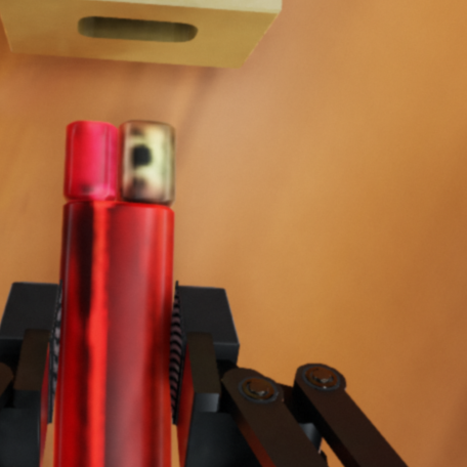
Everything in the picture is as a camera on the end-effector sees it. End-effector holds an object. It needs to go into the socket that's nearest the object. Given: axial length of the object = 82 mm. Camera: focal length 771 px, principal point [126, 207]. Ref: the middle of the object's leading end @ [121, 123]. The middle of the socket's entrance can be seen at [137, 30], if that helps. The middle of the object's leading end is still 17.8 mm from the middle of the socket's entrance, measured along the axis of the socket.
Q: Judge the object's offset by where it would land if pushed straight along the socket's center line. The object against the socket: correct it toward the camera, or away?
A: toward the camera

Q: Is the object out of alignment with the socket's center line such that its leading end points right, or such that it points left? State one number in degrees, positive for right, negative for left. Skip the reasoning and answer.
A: -1

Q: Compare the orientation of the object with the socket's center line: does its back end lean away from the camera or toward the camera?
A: toward

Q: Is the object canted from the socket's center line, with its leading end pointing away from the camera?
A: yes

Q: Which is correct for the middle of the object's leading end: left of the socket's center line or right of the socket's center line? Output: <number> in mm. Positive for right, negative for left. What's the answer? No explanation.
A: -2.0
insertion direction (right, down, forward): [0.06, -0.99, 0.11]
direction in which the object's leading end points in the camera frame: [0.03, -0.98, 0.18]
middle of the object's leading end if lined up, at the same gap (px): [131, 121]
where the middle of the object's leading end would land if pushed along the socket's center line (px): [126, 33]
